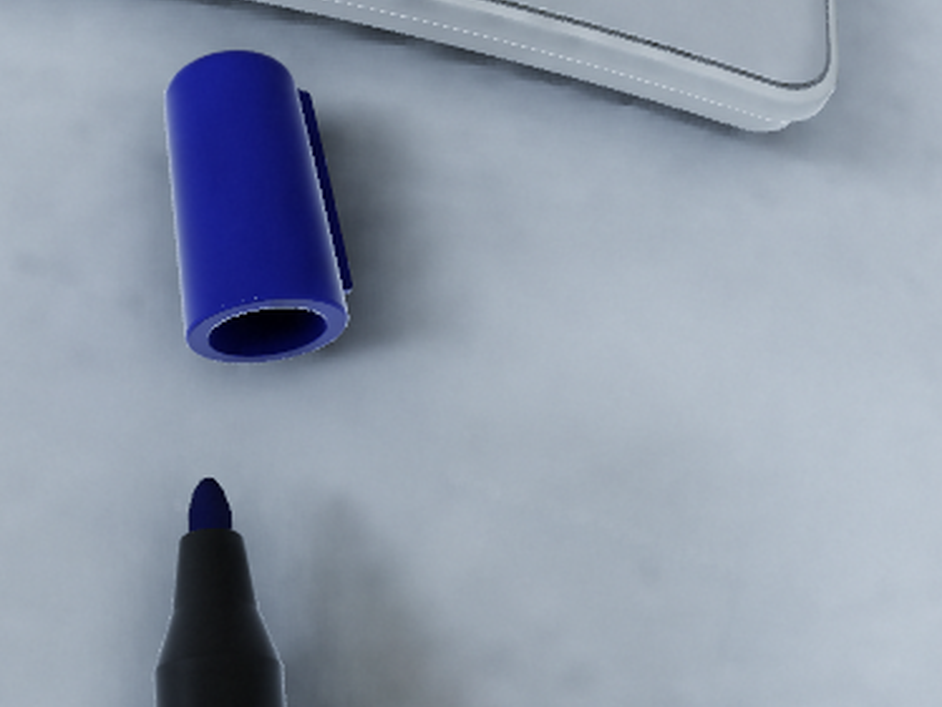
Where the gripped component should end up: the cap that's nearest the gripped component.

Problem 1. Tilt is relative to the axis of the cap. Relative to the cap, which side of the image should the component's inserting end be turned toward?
Left
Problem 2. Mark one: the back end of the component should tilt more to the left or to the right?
right
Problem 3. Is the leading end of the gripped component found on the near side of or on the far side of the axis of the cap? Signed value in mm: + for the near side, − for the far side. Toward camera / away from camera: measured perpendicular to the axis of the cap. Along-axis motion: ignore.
3.3
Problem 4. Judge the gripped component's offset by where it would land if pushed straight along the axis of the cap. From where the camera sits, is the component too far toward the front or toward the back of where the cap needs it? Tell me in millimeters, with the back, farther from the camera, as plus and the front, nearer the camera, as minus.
-3.3 mm
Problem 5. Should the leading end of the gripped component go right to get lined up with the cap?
Yes
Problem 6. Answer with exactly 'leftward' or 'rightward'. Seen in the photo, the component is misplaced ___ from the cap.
leftward
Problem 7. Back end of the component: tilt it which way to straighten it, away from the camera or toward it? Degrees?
Away from the camera, 7°
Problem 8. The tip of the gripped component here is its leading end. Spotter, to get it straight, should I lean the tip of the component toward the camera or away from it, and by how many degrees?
Toward the camera, 7°
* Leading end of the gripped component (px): (207, 478)
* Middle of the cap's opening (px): (267, 332)
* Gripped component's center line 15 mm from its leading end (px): (215, 613)
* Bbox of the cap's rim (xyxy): [207, 307, 327, 356]
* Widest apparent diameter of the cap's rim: 121 px
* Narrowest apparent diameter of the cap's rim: 46 px
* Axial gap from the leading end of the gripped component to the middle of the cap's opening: 16.9 mm
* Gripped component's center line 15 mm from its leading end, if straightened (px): (224, 617)
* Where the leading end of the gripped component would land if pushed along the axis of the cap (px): (189, 331)
